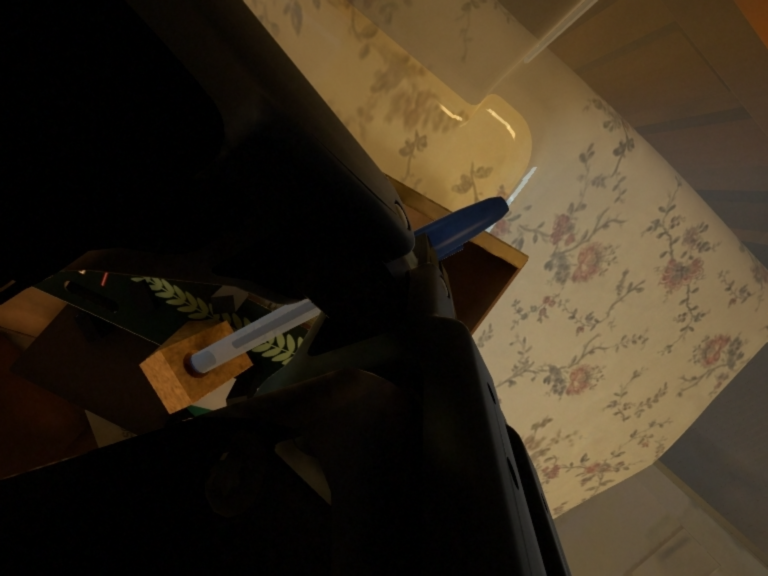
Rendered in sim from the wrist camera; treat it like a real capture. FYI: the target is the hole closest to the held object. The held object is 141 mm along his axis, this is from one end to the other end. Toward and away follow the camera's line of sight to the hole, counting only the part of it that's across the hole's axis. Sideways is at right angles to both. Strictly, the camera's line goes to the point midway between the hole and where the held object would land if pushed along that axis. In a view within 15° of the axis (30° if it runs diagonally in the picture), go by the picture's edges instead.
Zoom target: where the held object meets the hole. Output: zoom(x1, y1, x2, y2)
zoom(160, 330, 260, 430)
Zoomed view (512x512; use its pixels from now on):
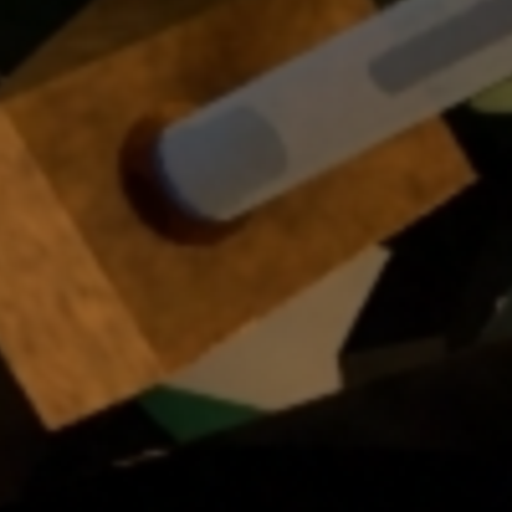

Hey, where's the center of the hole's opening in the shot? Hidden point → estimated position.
(191, 174)

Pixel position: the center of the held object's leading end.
(184, 179)

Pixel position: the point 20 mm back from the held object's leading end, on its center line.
(350, 92)

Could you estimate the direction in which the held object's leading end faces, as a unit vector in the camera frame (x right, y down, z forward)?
[-0.86, 0.43, 0.27]

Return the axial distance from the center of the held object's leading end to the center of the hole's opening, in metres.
0.0031

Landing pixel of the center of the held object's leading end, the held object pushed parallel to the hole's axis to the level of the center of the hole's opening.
(168, 188)

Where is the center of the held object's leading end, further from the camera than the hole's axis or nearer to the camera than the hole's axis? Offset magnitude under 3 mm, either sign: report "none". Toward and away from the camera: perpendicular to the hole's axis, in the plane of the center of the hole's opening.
none

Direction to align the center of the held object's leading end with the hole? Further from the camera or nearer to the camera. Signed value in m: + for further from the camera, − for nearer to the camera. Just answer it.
0.0022

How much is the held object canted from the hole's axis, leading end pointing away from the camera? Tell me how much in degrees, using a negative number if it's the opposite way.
-15

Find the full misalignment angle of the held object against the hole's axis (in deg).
15
